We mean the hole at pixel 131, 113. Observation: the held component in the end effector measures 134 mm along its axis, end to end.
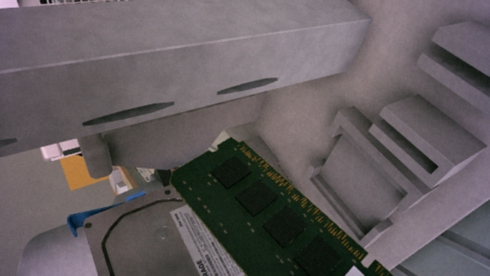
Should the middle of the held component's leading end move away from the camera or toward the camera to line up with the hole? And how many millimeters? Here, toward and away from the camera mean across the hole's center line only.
11.7 mm toward
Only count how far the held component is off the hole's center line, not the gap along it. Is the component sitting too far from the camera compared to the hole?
Yes
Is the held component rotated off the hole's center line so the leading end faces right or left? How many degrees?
10 degrees left
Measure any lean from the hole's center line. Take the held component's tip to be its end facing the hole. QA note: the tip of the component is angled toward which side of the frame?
Left
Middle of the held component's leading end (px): (201, 155)
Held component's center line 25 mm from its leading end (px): (247, 201)
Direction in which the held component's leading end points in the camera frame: [-0.66, -0.58, 0.48]
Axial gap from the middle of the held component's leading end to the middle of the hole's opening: 23.0 mm
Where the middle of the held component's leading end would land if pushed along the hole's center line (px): (176, 114)
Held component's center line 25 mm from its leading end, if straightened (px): (236, 210)
